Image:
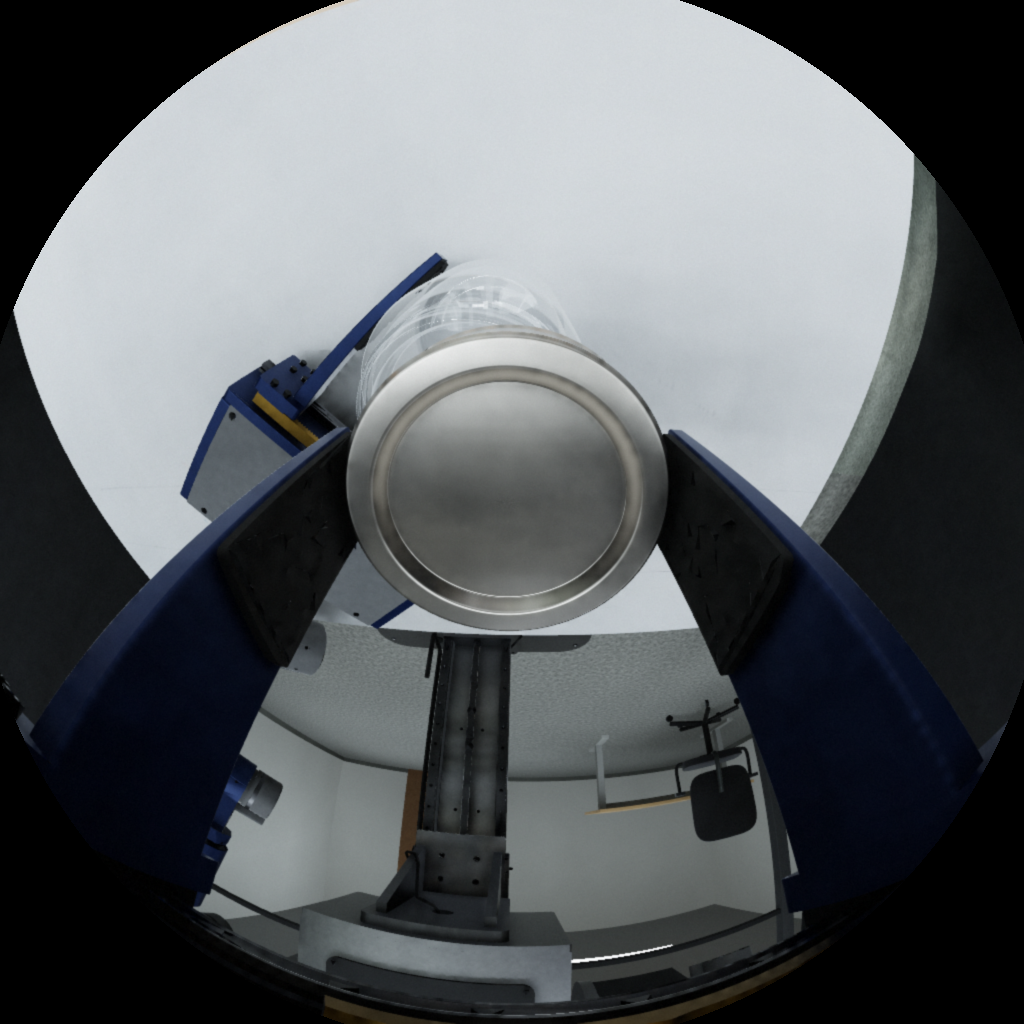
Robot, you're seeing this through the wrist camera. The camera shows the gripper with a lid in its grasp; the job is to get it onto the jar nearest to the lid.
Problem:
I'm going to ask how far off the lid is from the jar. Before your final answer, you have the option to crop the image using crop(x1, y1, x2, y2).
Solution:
crop(290, 120, 850, 680)
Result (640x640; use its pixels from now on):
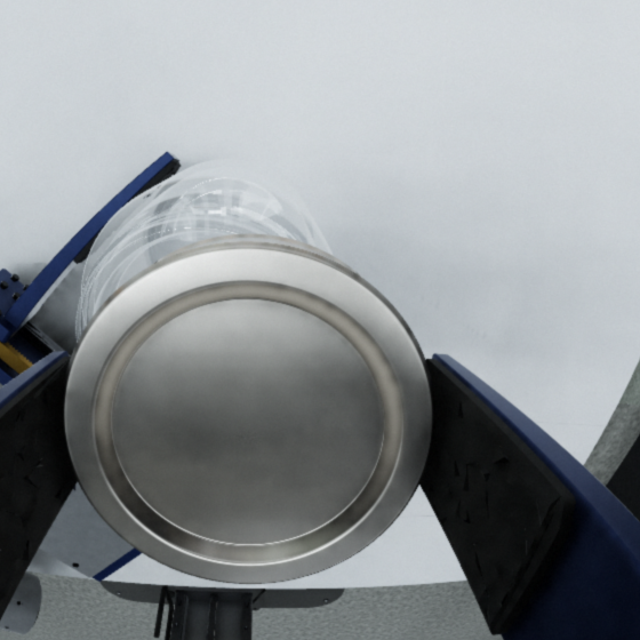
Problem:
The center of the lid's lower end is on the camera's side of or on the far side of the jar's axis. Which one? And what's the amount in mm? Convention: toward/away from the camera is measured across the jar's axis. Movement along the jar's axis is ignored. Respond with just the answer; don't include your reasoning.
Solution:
5.6 mm to the far side
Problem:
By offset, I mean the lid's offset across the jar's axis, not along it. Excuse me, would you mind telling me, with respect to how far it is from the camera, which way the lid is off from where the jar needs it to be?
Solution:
Too far from the camera
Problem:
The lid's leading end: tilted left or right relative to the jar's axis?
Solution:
Right
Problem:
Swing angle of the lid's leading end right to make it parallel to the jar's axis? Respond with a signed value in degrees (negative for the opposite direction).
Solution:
-1.8
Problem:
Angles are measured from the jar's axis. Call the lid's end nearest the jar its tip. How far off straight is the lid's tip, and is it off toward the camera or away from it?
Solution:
14.1°, away from the camera
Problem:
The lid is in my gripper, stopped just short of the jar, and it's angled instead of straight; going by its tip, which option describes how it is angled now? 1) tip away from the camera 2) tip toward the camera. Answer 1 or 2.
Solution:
1
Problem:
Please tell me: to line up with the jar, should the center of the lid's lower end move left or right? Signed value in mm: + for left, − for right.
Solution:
+13.6
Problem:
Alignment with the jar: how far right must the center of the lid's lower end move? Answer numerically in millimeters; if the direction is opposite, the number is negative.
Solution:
-13.6
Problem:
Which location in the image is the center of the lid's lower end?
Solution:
[248, 404]
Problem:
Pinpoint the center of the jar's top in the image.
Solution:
[196, 350]
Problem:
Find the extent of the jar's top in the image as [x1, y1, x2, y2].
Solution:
[75, 222, 329, 447]
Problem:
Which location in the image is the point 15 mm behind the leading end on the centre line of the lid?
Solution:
[247, 433]
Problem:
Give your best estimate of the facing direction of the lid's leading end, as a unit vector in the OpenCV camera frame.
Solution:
[0.01, -0.47, 0.88]
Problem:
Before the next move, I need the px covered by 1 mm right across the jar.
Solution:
4.3
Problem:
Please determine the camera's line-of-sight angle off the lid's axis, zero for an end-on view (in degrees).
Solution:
22.0
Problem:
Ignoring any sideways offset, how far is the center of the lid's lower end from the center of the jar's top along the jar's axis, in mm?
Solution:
10.2 mm
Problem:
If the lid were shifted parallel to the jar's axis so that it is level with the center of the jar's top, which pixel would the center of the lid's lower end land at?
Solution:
[250, 379]
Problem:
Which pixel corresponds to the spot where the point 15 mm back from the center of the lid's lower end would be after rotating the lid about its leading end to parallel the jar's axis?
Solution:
[246, 449]
